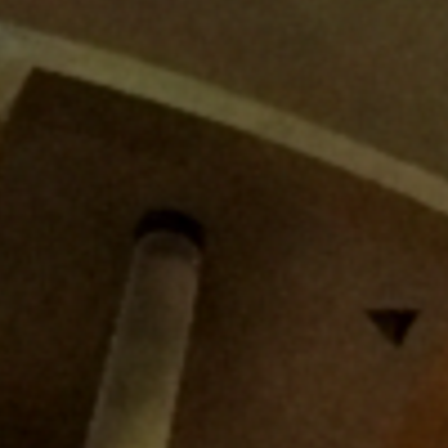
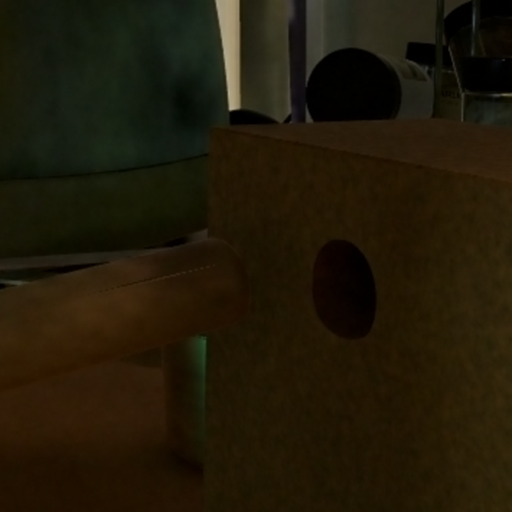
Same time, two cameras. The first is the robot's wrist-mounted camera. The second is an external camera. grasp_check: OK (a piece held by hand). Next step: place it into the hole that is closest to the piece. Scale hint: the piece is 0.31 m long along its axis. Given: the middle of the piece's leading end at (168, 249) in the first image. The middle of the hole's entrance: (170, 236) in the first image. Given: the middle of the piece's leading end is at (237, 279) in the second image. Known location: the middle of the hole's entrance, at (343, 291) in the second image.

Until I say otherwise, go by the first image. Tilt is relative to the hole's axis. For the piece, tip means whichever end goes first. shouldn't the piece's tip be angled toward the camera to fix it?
no
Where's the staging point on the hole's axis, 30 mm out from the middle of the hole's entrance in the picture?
(162, 289)
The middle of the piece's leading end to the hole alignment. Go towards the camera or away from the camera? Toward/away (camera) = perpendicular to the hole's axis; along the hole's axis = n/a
away
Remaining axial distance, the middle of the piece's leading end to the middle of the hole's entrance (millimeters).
15 mm
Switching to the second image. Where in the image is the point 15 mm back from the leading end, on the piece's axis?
(122, 309)
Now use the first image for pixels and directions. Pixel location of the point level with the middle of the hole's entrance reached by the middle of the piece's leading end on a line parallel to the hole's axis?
(172, 224)
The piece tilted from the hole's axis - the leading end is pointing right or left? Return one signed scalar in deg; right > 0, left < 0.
1
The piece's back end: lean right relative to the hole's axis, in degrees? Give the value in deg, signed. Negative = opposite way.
-1
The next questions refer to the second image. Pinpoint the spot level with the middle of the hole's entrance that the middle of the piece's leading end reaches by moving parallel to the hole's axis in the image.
(341, 267)
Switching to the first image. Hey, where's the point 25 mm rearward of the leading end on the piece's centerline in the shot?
(156, 309)
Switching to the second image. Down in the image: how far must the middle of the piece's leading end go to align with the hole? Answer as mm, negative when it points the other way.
3
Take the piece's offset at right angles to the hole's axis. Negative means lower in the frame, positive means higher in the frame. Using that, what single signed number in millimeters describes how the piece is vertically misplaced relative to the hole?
+3 mm
